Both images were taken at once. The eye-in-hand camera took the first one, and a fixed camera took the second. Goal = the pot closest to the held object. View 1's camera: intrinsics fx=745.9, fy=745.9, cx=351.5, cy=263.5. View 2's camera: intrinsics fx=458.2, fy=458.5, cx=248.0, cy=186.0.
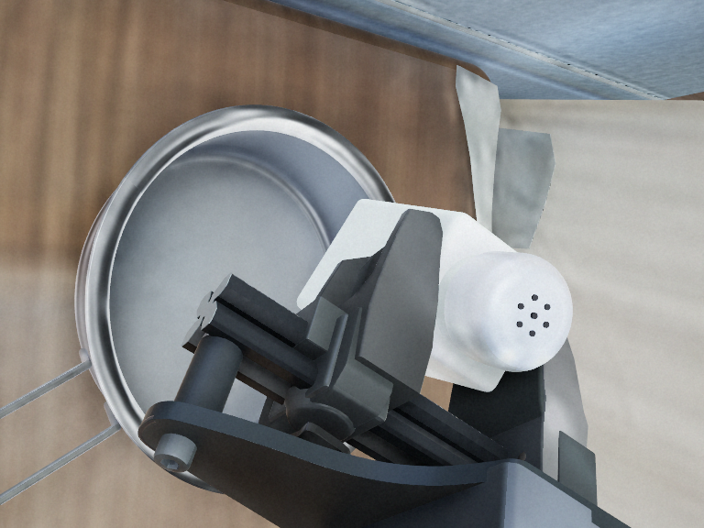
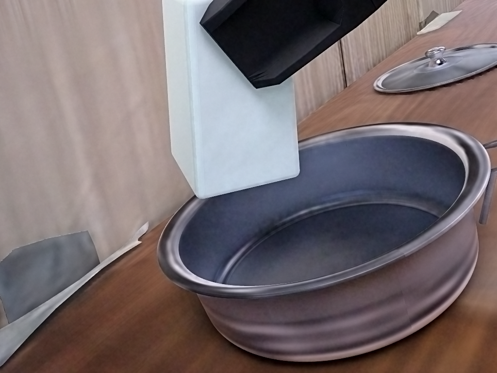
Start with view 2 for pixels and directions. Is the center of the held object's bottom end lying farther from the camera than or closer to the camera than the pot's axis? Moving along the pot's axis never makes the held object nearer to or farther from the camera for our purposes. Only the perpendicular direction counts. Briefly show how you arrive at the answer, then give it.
View 2: leading end at (232, 166), pot at (308, 188)
View 1: leading end at (375, 283), pot at (278, 298)
Let g be the gap along the axis, d the offset away from view 2's camera, and s the offset to the right in view 2
s ≈ -20.2 mm
In view 2 it looks 15.0 mm out along the axis: 0.92 g + 0.4 d + 0.03 s = 15.0
In view 1 it looks -5.4 mm across the axis (down is positive): 0.69 d + 0.73 s = -5.4
Solving: g = 11.1 mm, d = 13.5 mm
Answer: farther
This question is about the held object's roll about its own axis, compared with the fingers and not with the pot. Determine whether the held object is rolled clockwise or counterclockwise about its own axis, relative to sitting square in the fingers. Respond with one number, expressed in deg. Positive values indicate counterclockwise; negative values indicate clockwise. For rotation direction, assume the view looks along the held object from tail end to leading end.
0
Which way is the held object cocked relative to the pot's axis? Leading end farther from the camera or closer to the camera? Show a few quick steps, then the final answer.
If it were straight, the held object would be seen about 72° from end-on
It's seen about 62° from end-on
Its tail end leans 72 - 62 = 10° closer to the camera, so its leading end points farther from the camera
Answer: farther
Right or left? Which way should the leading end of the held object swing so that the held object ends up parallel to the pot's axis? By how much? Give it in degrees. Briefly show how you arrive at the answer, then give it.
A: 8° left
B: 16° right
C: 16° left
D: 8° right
Leading end at (232, 166)
30 mm back along its center line: (227, 77)
If it were straight, that would be at (198, 79)
The difference has a component of 28.1 px right
At about 3.29 px/mm, that's 28.1 / 3.29 = 8.5 mm
Its tail end leans asin(8.5 / 30) = 16° that way, so its leading end points left
Answer: B
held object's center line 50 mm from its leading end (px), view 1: (466, 301)
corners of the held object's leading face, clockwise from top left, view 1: (359, 195), (452, 263), (391, 367), (291, 303)
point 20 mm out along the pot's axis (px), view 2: (288, 129)
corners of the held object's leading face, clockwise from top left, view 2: (171, 155), (259, 137), (301, 177), (197, 202)
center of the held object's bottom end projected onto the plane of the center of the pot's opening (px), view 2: (244, 195)
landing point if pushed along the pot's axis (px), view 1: (349, 282)
